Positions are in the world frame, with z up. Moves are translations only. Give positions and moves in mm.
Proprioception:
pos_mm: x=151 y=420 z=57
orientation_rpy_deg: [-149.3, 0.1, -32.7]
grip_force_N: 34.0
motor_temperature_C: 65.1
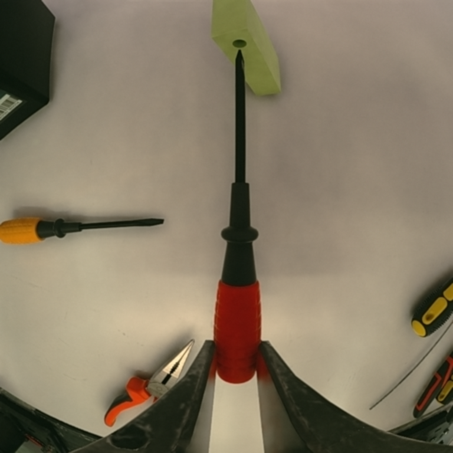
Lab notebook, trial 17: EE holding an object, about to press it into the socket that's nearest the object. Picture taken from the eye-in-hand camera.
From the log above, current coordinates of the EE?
x=151 y=420 z=57
